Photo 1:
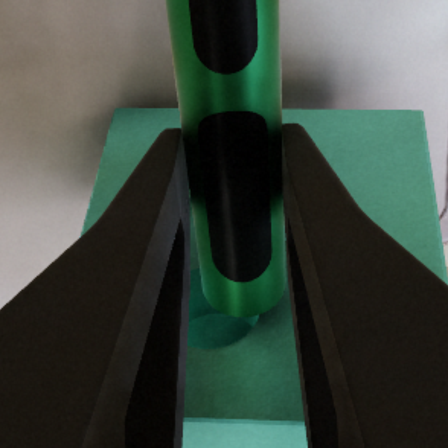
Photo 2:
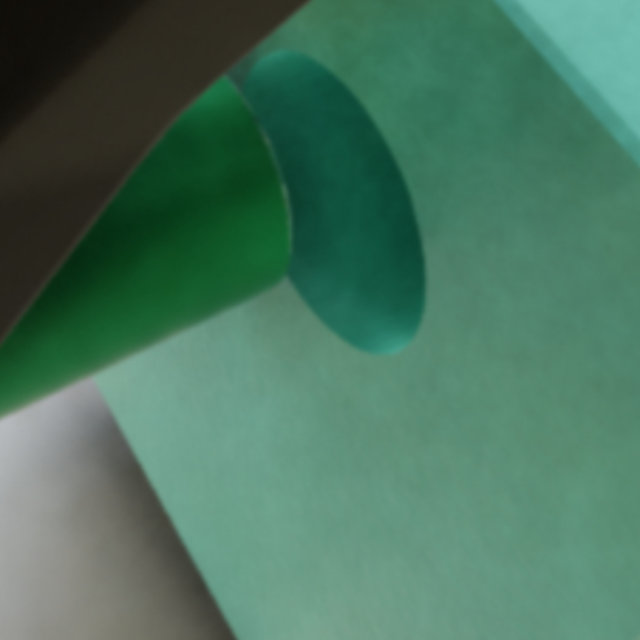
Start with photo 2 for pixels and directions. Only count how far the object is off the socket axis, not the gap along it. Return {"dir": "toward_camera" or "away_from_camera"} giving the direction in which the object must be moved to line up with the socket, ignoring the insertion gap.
{"dir": "toward_camera"}
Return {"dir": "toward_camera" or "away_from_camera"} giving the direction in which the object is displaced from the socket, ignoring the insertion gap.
{"dir": "away_from_camera"}
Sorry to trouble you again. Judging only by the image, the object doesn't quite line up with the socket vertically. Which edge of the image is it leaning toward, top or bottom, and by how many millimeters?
Top, 4.3 mm
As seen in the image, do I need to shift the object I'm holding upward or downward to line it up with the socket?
downward
